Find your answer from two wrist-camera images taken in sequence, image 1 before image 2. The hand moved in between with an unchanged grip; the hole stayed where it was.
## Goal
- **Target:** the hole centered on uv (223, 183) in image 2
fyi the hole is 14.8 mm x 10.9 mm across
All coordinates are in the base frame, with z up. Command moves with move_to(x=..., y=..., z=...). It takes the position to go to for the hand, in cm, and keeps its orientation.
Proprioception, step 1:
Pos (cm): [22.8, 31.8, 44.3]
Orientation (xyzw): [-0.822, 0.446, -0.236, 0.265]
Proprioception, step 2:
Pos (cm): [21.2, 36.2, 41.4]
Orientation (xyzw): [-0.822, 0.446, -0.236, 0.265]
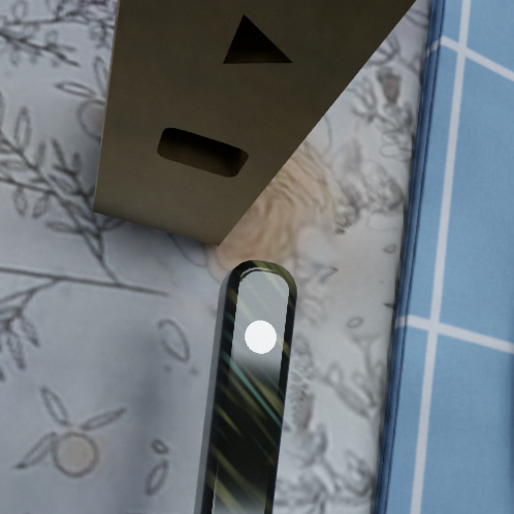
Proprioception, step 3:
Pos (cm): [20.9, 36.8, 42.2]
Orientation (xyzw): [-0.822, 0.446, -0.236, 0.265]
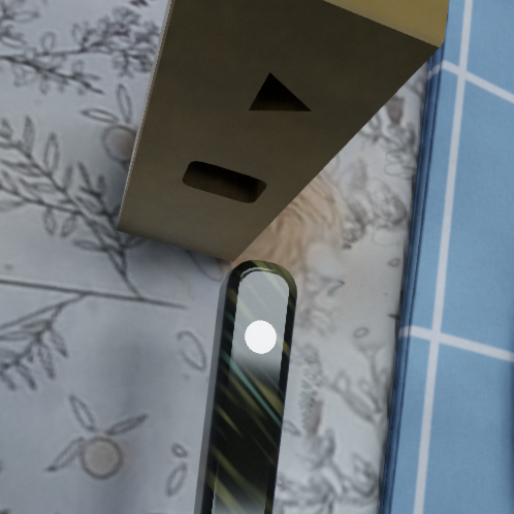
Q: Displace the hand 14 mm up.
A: move_to(x=20.9, y=36.8, z=43.6)
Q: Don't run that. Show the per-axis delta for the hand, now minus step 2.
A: [-0.3, 0.6, 0.8]
